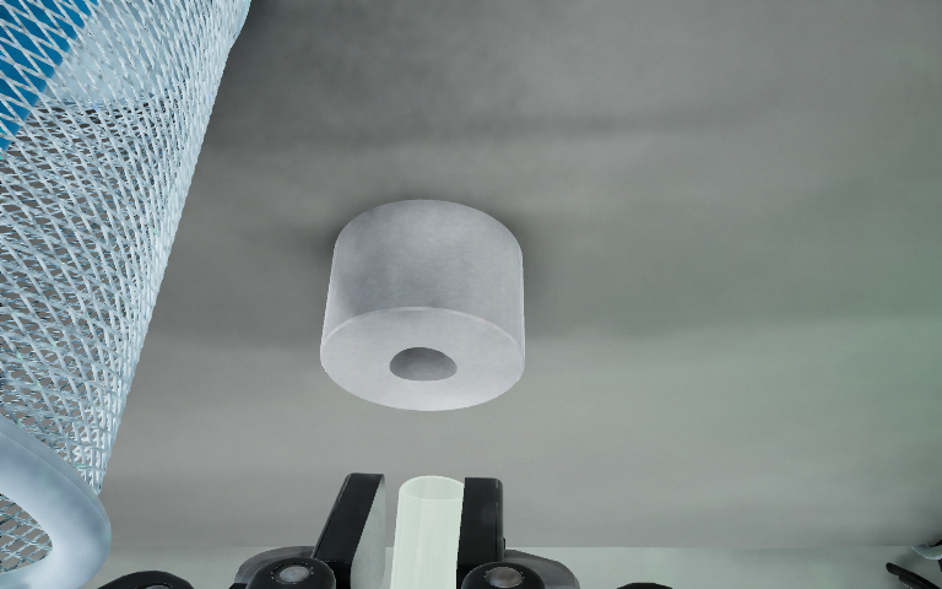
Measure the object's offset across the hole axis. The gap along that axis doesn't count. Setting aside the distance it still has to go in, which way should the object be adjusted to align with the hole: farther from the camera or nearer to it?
Farther

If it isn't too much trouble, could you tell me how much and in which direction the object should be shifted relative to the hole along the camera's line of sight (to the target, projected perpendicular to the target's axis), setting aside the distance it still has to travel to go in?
5.3 mm away from the camera

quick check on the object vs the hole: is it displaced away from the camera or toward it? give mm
toward the camera, 5.3 mm

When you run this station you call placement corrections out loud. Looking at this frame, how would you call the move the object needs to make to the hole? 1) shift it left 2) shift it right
1
